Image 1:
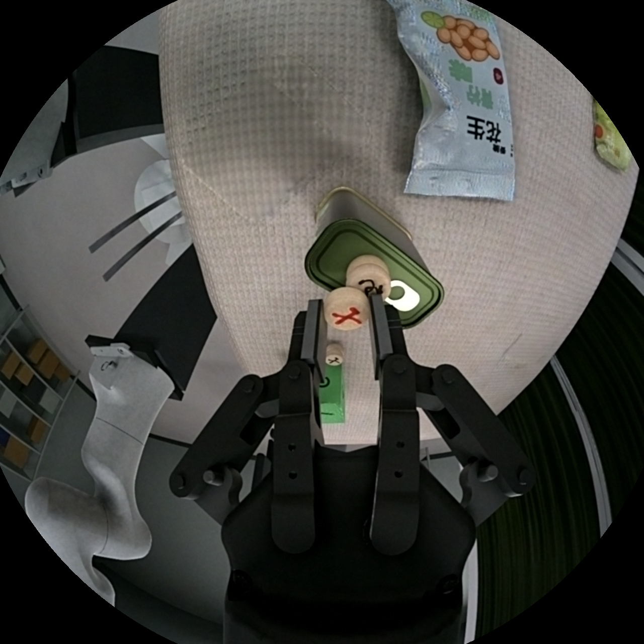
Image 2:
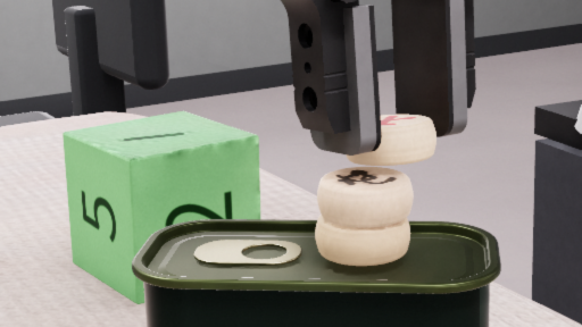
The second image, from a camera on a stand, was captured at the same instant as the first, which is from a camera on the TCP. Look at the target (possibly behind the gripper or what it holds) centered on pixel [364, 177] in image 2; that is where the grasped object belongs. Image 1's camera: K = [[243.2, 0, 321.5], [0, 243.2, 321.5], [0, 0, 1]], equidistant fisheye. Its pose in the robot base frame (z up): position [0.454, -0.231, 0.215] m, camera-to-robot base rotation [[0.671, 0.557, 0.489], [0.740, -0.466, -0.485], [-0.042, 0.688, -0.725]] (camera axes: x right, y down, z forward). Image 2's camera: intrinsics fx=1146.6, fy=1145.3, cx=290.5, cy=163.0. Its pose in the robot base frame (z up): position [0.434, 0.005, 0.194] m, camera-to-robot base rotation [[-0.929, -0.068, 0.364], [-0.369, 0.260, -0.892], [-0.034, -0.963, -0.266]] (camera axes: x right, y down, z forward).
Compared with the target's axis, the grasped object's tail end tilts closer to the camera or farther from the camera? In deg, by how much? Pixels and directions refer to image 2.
Farther, 4°

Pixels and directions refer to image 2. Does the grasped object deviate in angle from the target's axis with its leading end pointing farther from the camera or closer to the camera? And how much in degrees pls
Closer, 4°

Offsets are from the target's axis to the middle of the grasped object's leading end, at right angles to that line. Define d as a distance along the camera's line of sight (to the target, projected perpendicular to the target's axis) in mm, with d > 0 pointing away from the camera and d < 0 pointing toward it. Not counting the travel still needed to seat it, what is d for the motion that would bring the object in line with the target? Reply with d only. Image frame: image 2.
-12.3

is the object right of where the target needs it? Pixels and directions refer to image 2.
yes

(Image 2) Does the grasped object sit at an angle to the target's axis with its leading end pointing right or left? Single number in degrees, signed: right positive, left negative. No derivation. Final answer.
+3

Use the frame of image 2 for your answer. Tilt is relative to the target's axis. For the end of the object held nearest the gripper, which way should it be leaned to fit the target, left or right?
right
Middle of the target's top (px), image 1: (369, 290)
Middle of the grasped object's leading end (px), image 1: (346, 302)
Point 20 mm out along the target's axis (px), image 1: (374, 316)
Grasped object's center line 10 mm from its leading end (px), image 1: (346, 316)
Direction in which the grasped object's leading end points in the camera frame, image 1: [0.04, -0.75, 0.66]
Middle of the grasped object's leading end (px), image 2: (390, 157)
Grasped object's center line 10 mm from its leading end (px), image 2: (388, 121)
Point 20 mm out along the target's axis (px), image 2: (363, 101)
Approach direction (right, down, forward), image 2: [0.03, 0.96, 0.27]
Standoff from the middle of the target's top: 1.8 mm
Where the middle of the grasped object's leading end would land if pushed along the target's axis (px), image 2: (390, 164)
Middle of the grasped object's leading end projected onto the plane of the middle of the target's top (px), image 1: (346, 300)
